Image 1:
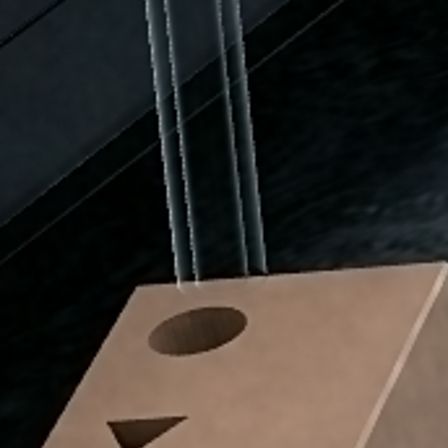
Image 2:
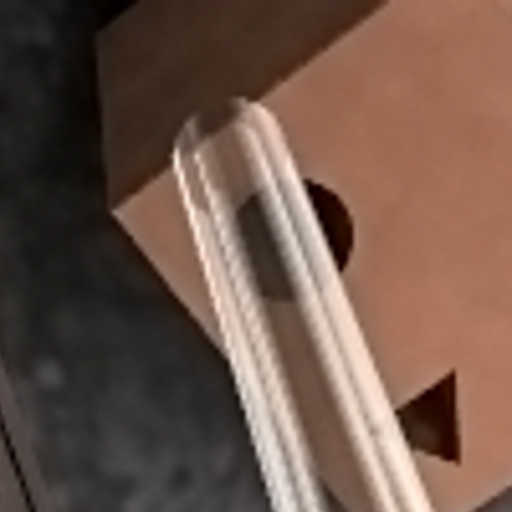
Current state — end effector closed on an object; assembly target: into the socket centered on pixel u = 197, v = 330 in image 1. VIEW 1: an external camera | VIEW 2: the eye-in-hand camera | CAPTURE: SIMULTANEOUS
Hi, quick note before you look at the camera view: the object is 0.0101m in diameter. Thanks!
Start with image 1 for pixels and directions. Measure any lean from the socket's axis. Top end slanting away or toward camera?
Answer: away
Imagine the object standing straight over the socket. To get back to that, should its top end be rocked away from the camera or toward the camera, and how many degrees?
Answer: Toward the camera, 2 degrees.
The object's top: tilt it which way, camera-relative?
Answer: Toward the camera.
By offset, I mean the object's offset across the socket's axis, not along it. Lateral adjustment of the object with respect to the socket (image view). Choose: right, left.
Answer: Left
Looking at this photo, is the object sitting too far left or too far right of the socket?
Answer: It's sitting too far right.
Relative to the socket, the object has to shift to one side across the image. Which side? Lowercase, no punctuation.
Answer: left
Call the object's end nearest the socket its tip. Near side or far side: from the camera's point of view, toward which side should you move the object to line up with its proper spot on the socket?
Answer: Near side
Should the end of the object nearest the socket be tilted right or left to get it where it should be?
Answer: right
